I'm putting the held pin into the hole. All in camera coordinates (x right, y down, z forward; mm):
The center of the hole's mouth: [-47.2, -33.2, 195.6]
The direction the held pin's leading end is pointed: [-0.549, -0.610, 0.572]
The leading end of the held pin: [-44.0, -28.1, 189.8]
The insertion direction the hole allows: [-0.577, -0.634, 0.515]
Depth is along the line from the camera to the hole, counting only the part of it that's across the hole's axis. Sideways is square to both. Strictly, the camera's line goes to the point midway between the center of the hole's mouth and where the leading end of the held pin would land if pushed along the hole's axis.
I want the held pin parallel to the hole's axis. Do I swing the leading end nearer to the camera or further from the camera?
nearer
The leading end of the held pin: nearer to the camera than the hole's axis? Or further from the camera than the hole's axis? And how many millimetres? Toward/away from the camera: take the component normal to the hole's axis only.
nearer, 1.8 mm
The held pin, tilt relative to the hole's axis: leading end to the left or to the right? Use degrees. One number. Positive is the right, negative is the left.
0.6
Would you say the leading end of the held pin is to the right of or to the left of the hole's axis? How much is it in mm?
left, 1.2 mm
